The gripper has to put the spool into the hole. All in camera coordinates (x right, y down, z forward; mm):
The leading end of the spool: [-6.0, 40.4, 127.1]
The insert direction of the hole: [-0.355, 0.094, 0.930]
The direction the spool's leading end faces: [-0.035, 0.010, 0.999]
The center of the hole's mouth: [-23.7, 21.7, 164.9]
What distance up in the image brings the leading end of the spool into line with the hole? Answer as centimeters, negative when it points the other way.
2.24

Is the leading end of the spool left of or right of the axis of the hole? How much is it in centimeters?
0.39 cm right

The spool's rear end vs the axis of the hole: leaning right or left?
left

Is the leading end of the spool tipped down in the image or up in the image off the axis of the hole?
up
